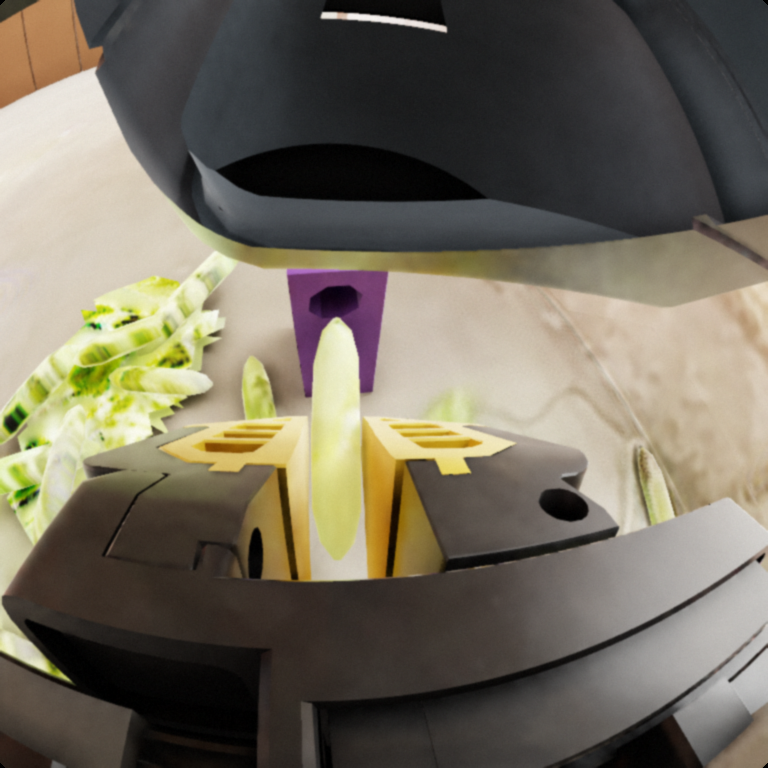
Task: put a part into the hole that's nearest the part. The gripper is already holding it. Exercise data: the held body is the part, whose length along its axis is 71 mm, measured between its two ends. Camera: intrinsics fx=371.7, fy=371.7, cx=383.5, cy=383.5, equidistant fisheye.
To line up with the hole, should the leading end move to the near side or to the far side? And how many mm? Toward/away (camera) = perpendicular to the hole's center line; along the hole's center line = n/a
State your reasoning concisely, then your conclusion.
Leading end at [336, 318], hole at [335, 302]
Gap along the axis ≈ 7.1 mm
Pushed straight in, it lands at [334, 302]
Its miss has a component of 0.1 px to the near side
Scale that way ≈ 2.15 px/mm
Offset = 0.1 / 2.15 = 0.0 mm
Answer: 0.0 mm

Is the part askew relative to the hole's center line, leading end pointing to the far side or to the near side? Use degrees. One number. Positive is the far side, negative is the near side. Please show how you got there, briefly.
If it were straight, the part would be seen about 48° from end-on
It's seen about 62° from end-on
Its rear end leans 62 - 48 = 14° to the far side, so its leading end points to the near side
Answer: -14
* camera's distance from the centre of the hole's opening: 12.1 cm
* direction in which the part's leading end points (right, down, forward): [-0.03, -0.95, 0.30]
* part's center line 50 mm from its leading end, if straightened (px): [354, 474]
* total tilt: 15 degrees
